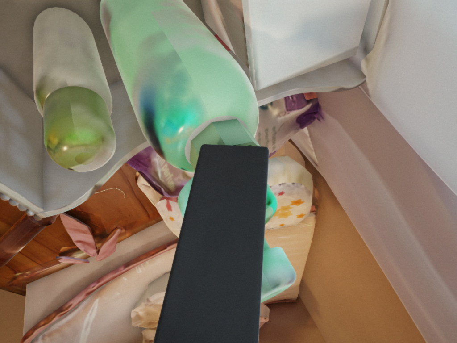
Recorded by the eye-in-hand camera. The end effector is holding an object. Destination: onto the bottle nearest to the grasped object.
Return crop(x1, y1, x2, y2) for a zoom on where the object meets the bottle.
crop(60, 73, 330, 343)
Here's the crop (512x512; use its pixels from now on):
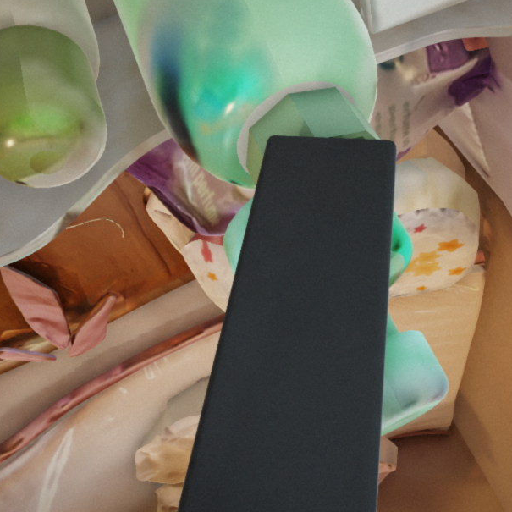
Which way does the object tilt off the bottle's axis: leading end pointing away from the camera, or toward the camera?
toward
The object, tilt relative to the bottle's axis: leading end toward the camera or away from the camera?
toward
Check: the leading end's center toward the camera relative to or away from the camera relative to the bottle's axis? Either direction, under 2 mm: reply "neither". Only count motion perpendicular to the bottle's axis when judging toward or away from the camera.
neither
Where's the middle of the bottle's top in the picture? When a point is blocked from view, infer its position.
(330, 182)
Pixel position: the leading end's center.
(301, 218)
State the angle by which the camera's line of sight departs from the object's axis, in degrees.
61°
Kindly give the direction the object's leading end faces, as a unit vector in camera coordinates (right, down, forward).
[-0.41, -0.75, 0.51]
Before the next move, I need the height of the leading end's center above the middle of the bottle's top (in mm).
4 mm
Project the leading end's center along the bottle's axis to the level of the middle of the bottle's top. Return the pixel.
(294, 204)
